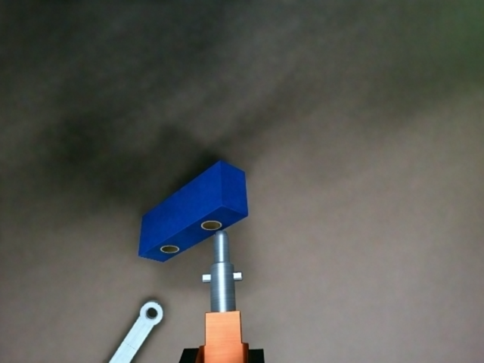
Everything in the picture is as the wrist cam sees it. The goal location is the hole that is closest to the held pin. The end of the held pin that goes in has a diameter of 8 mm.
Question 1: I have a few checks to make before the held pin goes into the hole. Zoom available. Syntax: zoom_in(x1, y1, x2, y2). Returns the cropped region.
zoom_in(170, 200, 270, 300)
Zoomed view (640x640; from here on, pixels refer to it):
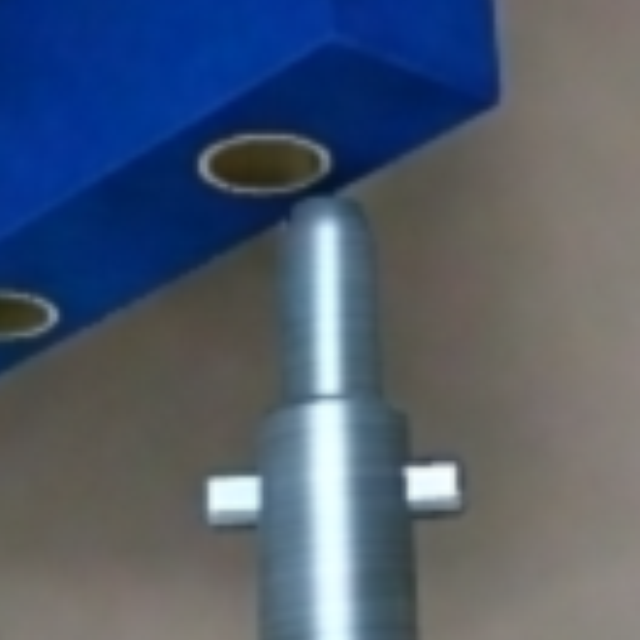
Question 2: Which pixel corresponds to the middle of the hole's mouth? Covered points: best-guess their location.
x=264, y=164
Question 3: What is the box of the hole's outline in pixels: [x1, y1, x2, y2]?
[207, 138, 322, 189]
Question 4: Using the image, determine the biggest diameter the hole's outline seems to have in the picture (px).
115
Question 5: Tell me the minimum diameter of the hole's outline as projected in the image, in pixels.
51
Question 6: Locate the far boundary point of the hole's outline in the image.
x=266, y=189
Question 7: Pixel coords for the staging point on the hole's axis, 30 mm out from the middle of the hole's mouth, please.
x=271, y=522
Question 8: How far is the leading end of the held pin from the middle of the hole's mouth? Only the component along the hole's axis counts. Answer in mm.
3.1 mm
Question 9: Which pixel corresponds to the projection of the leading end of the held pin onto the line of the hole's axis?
x=265, y=198
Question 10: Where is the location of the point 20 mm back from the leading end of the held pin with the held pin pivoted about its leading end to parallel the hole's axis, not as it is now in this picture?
x=334, y=438
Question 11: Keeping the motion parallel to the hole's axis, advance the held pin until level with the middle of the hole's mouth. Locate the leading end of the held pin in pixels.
x=325, y=172
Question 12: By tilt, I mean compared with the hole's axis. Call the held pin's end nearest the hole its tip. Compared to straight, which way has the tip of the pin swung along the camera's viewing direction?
Toward the camera
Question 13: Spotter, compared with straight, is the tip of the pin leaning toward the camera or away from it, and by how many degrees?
Toward the camera, 4.2°
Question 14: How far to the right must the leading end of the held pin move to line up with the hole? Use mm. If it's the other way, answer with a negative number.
-5.0
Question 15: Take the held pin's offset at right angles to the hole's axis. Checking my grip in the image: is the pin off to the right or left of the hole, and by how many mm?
Right, 5.0 mm
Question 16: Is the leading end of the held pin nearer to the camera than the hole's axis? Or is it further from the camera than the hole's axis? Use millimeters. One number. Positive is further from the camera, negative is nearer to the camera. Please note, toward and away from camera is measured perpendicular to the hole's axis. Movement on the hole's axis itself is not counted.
+1.8
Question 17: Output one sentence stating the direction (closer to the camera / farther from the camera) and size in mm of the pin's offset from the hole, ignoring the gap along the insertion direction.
The pin is 1.8 mm farther from the camera.
